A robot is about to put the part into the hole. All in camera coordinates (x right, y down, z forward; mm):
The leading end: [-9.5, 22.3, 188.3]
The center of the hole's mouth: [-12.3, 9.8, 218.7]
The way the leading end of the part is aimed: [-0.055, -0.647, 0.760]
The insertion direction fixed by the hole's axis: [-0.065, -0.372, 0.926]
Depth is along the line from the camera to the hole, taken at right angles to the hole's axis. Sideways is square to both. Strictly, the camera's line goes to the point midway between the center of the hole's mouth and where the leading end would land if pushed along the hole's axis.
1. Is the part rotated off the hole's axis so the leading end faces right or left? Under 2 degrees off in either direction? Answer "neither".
neither
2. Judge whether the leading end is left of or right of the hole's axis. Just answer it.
Right
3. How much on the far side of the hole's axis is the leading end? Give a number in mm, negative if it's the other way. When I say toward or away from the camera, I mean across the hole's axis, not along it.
0.2
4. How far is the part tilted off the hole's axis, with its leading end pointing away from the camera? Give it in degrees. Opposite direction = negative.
-18
